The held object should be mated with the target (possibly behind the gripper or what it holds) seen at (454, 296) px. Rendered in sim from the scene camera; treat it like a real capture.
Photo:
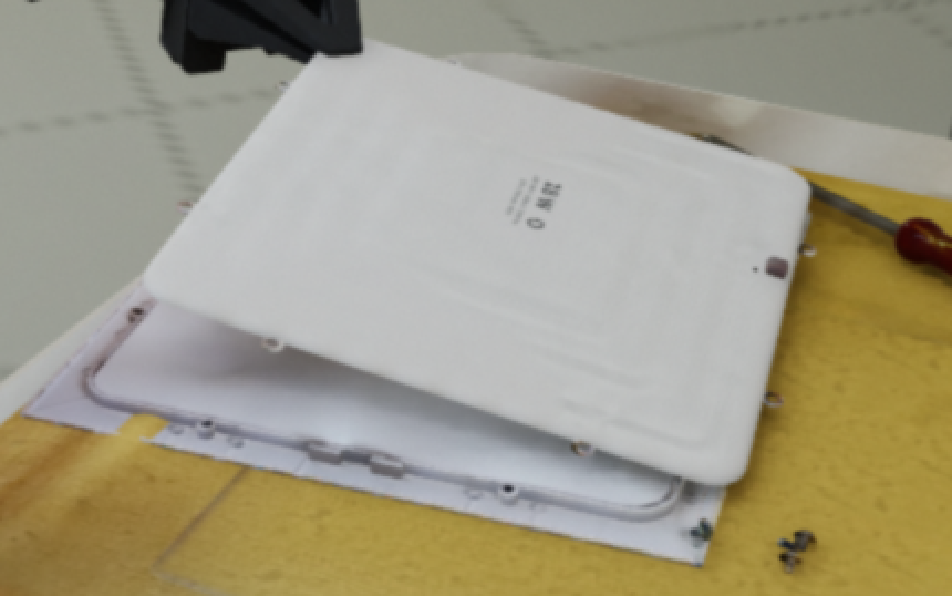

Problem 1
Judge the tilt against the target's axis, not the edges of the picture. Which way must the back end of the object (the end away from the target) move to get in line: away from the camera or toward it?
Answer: Away from the camera
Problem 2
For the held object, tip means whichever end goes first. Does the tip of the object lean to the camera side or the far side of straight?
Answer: It leans to the far side, by 5°.
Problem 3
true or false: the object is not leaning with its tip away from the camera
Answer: false
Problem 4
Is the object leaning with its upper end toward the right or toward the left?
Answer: Its upper end is leaning toward the right.
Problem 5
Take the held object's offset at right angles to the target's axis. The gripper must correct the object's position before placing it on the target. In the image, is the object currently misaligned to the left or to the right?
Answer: To the right
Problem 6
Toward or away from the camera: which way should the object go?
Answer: Toward the camera
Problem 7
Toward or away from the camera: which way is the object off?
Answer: Away from the camera
